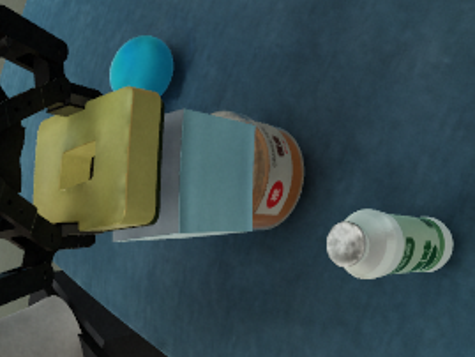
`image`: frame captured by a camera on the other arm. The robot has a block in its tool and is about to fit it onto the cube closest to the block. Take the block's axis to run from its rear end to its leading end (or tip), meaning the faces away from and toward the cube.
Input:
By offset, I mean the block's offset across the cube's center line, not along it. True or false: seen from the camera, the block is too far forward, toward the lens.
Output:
False
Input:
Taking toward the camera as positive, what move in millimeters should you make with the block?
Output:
16.2 mm
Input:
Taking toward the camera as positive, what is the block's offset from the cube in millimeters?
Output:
-16.2 mm
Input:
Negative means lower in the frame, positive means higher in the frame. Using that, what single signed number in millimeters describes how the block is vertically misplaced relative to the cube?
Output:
+1.9 mm
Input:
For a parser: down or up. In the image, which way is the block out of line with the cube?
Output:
up
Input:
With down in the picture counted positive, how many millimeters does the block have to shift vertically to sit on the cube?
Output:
1.9 mm
